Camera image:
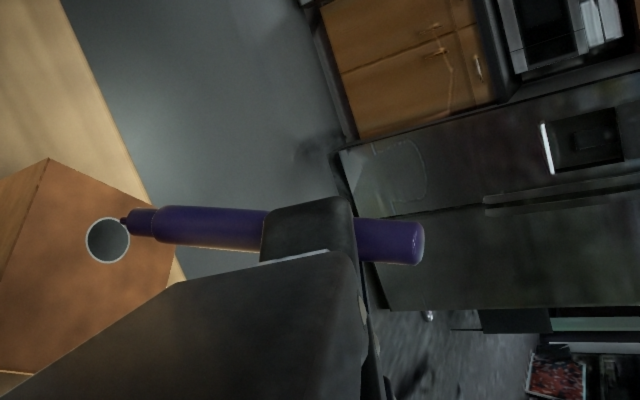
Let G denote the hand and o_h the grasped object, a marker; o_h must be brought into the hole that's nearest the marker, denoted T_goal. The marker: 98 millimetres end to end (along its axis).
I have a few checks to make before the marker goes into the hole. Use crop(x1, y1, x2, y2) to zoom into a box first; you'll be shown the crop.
crop(20, 110, 240, 330)
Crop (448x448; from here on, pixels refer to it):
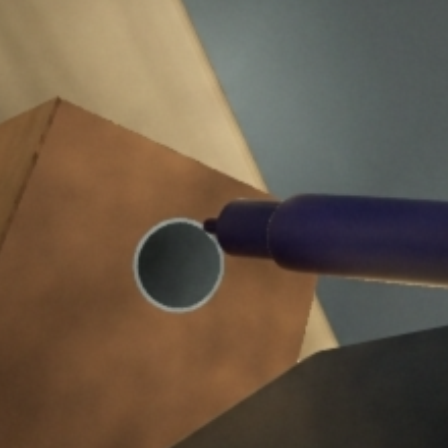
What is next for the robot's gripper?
Swing the marker's tail end 14° up in the image and 7° towards the camera, pivoting on its leading end. Shift the marker 5 mm down in the image and 1 mm away from the camera. Then slide it straight in.
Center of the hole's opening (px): x=180, y=264
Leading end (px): x=205, y=225
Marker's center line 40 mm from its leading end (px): x=407, y=242
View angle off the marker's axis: 41°
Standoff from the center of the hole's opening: 12 mm
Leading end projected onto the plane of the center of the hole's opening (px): x=165, y=235
